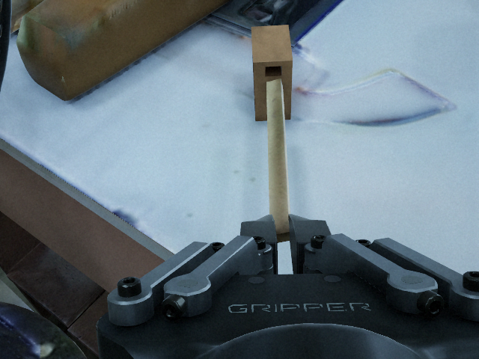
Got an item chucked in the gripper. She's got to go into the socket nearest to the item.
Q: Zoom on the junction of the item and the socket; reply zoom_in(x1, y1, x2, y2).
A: zoom_in(220, 30, 320, 130)
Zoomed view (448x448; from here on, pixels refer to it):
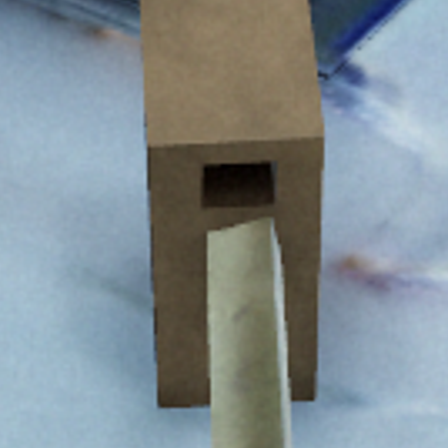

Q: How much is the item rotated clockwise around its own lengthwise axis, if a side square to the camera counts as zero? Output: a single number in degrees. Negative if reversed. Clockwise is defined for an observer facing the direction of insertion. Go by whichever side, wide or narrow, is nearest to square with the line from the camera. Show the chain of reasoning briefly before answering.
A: Across its leading end, its midline runs from [211, 251] to [276, 235]
Square to the camera, that would run from [210, 245] to [277, 241]
So it's rolled about 13° anticlockwise
Answer: -13

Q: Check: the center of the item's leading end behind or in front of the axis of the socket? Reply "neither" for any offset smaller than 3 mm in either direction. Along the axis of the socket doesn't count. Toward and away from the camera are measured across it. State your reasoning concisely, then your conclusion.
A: Leading end at [243, 243], socket at [239, 185]
Gap along the axis ≈ 14.4 mm
Pushed straight in, it lands at [237, 171]
Its miss has a component of 13.8 px toward the viewer
Scale that way ≈ 5.88 px/mm
Offset = 13.8 / 5.88 = 2.3 mm
Answer: neither

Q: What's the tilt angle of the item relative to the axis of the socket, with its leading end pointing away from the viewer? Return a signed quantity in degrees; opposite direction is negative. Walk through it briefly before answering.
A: If it were straight, the item would be seen about 41° from end-on
It's seen about 36° from end-on
Its tail end leans 41 - 36 = 5° toward the viewer, so its leading end points away from the viewer
Answer: 5

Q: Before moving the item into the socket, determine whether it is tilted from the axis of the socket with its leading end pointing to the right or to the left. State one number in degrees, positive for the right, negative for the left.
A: 1

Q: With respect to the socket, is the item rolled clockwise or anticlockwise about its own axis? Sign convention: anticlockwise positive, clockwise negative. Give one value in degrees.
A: 15
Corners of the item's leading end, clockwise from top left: [205, 232], [270, 216], [282, 253], [217, 269]
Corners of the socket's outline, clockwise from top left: [200, 165], [277, 161], [277, 205], [201, 209]
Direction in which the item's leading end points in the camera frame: [0.02, -0.72, 0.69]
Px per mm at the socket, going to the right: 7.5
